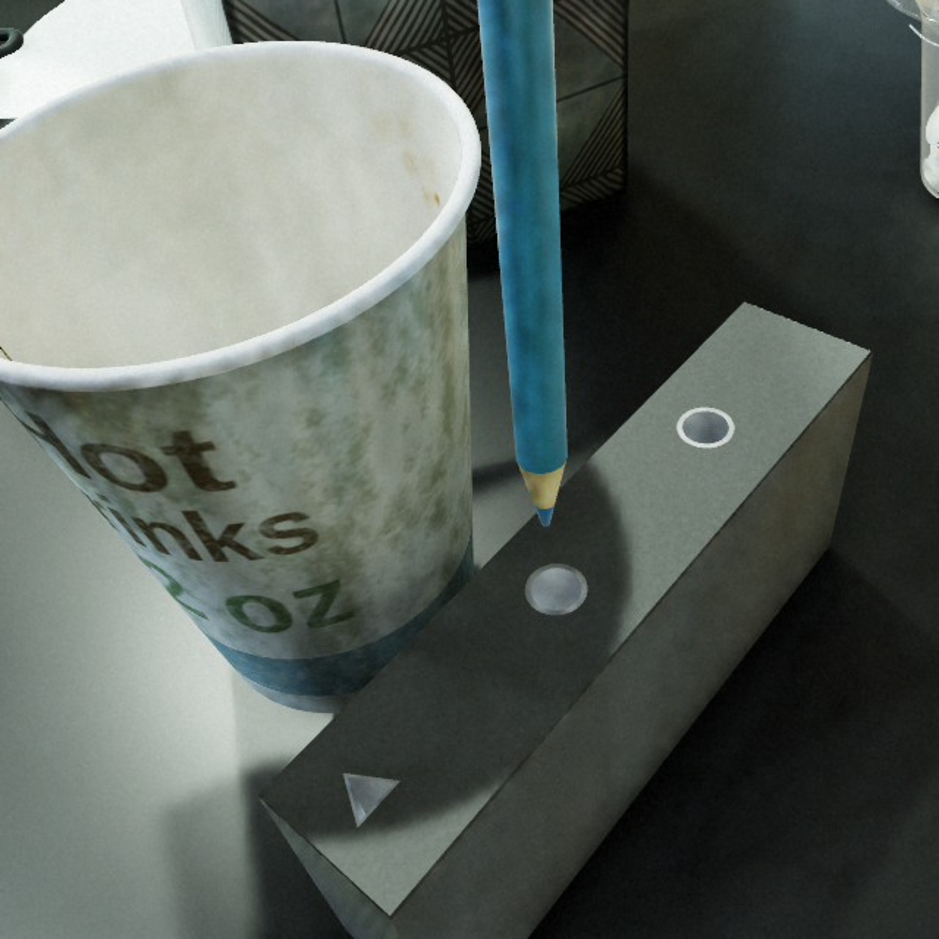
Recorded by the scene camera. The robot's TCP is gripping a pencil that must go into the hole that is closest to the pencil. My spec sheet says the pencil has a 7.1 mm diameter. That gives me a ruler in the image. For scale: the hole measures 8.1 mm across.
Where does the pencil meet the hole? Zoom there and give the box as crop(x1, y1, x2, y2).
crop(370, 400, 640, 670)
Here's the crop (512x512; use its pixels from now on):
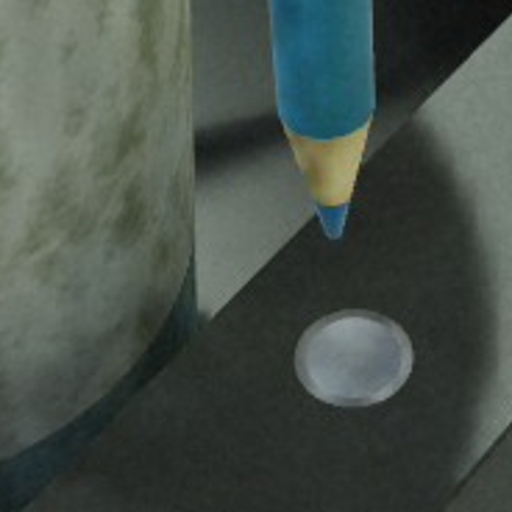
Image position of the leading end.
(333, 235)
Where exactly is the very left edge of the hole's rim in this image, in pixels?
(305, 362)
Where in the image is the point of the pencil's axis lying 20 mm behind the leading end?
(322, 50)
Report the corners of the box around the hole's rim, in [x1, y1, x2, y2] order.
[305, 318, 401, 397]
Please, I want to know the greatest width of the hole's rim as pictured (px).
97 px
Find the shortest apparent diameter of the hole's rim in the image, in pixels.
79 px
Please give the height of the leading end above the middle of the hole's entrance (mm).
16 mm
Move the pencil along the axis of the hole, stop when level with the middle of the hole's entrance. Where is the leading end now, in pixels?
(346, 353)
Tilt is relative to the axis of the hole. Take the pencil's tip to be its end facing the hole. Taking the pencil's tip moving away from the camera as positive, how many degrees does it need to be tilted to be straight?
2°
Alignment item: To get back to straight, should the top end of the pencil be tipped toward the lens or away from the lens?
The top end should be tipped 2° toward the lens.
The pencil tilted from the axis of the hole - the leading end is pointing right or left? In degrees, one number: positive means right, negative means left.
-2
